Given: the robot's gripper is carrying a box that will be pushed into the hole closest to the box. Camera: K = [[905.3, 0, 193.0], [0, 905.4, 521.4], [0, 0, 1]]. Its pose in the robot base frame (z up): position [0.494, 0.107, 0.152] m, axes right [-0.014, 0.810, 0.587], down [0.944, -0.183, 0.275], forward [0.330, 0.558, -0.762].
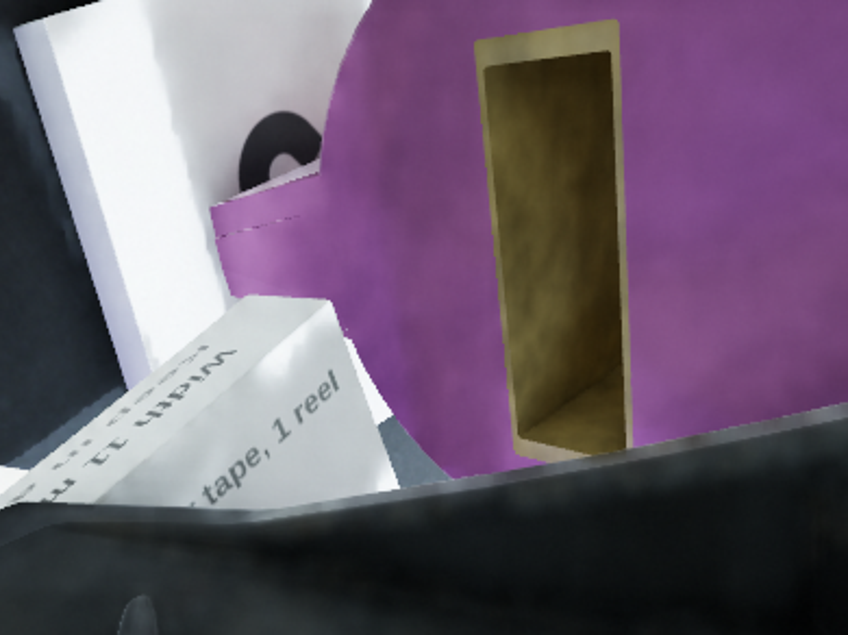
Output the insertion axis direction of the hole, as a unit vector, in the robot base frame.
[-0.33, 0.94, 0.00]

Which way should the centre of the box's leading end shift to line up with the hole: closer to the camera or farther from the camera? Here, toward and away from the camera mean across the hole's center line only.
Closer

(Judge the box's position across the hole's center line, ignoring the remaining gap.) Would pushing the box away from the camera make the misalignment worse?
Yes

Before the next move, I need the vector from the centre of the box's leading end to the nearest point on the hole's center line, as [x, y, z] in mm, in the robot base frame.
[-17.5, -6.1, 20.9]

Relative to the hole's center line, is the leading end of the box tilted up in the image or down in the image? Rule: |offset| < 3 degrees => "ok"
Up
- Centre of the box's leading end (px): [348, 444]
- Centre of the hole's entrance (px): [558, 275]
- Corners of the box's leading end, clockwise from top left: [249, 291], [335, 295], [435, 581], [357, 555]
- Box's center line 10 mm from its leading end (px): [303, 488]
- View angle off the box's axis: 58 degrees
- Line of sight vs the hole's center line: 39 degrees
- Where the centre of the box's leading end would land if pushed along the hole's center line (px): [441, 384]
